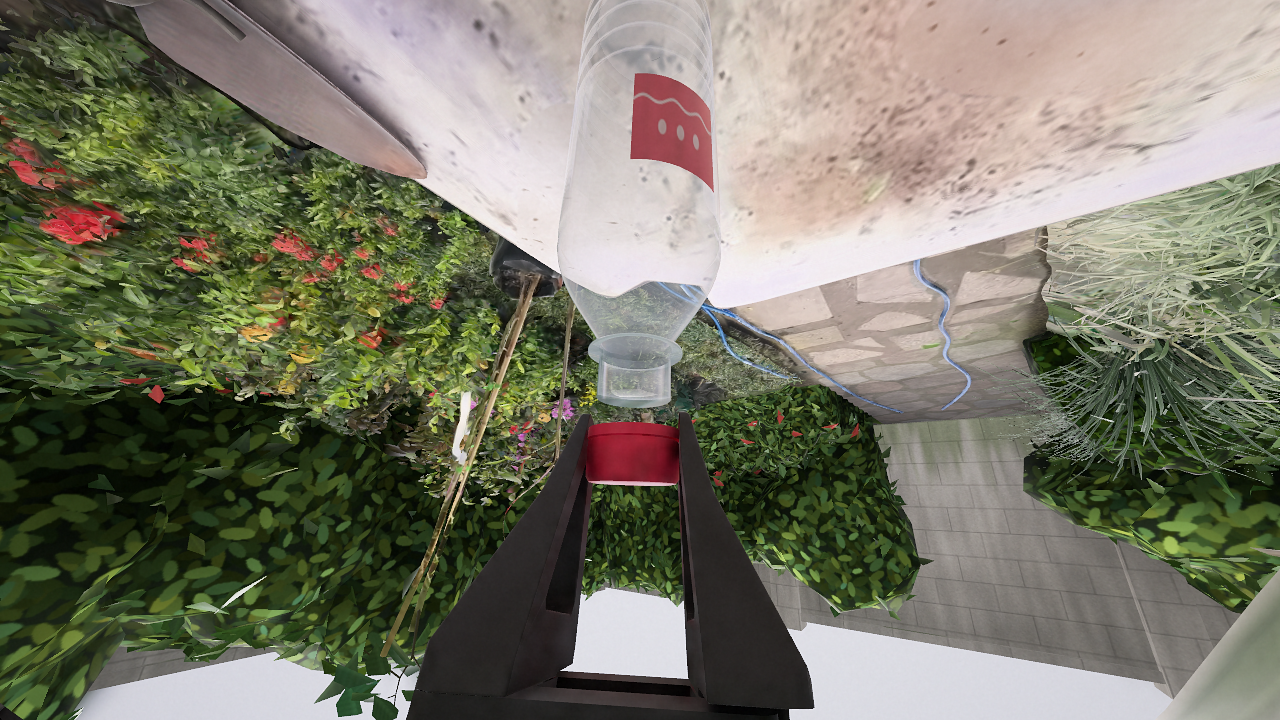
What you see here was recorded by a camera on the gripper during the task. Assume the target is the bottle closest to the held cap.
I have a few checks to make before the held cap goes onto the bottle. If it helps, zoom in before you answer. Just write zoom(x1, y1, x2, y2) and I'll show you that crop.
zoom(570, 360, 720, 510)
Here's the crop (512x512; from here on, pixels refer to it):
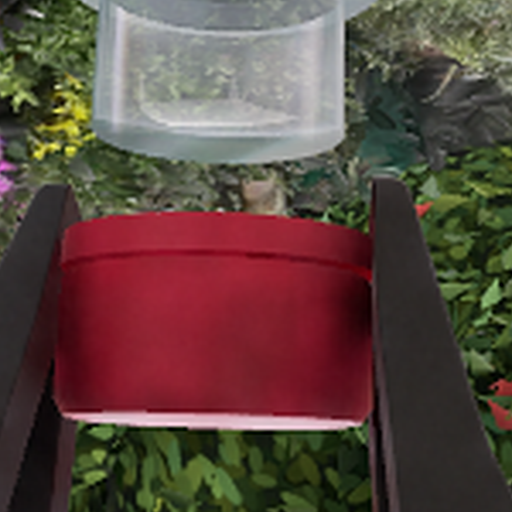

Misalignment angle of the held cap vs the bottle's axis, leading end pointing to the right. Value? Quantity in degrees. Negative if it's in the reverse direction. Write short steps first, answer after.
Leading end at (218, 240)
10 mm back along its center line: (215, 339)
If it were straight, that would be at (214, 339)
The difference has a component of 0.6 px to the right
At about 9.96 px/mm, that's 0.6 / 9.96 = 0.1 mm
Its rear end leans asin(0.1 / 10) = 1° that way, so its leading end points to the left
So: -1

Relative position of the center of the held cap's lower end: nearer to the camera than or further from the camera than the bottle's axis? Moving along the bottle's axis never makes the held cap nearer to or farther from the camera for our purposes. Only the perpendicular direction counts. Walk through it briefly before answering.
Leading end at (218, 240), bottle at (217, 133)
Gap along the axis ≈ 8.8 mm
Pushed straight on, it lands at (221, 156)
Its miss has a component of 22.6 px further from the camera
Scale that way ≈ 2.42 px/mm
Offset = 22.6 / 2.42 = 9.3 mm
So: further

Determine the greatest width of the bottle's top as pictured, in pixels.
254

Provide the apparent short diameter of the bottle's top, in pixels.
65

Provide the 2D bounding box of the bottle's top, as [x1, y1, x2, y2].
[89, 97, 343, 163]

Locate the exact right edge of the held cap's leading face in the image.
(372, 244)

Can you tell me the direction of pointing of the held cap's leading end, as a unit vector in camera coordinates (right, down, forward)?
[0.03, -0.94, 0.33]

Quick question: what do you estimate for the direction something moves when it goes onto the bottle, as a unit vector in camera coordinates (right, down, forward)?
[0.03, -0.94, 0.35]

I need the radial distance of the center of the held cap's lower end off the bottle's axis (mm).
9.4
